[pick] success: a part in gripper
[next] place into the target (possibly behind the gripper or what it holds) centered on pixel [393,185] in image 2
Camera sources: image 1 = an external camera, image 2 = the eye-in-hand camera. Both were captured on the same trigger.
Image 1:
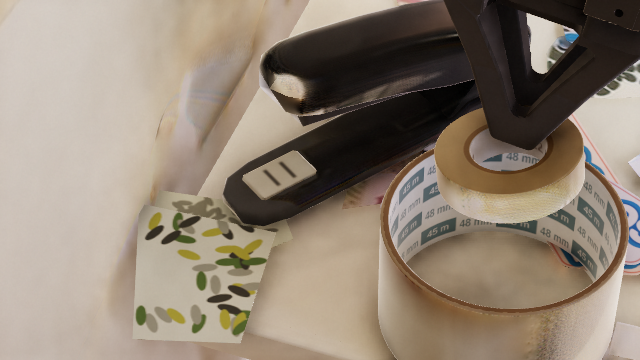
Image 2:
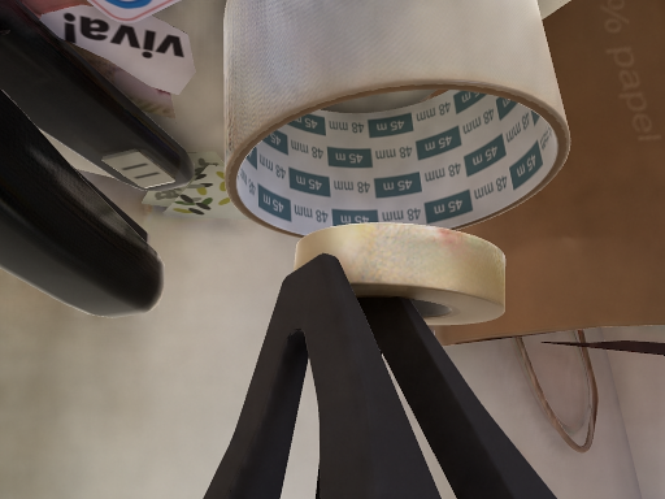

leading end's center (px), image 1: (510, 177)
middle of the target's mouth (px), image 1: (504, 220)
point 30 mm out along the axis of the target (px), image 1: (510, 154)
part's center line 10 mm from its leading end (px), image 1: (508, 152)
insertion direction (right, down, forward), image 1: [0.01, 0.70, 0.71]
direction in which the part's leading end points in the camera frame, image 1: [0.13, 0.78, 0.61]
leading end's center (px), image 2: (398, 255)
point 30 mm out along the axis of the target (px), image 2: (408, 304)
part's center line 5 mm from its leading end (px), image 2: (397, 276)
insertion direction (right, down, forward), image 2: [-0.07, -0.94, 0.34]
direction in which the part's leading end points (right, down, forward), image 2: [0.09, -0.96, 0.27]
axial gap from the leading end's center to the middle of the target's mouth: 18.6 mm
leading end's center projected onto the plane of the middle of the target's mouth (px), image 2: (389, 183)
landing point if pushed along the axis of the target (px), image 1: (506, 216)
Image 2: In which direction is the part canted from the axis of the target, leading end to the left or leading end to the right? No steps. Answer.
right
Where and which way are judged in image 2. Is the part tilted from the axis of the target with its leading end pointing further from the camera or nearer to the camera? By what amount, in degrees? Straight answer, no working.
3° nearer
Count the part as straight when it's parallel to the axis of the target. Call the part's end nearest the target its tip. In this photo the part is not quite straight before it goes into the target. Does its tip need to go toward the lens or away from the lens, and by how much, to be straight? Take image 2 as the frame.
Away from the lens, 3°
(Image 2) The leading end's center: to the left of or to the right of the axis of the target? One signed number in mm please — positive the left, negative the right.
0.9
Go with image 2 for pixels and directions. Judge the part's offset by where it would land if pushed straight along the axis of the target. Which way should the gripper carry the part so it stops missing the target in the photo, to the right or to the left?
It should carry it to the right.
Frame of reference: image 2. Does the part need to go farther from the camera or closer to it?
Farther from the camera, by 1.6 mm.
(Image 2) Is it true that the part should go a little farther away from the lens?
Yes
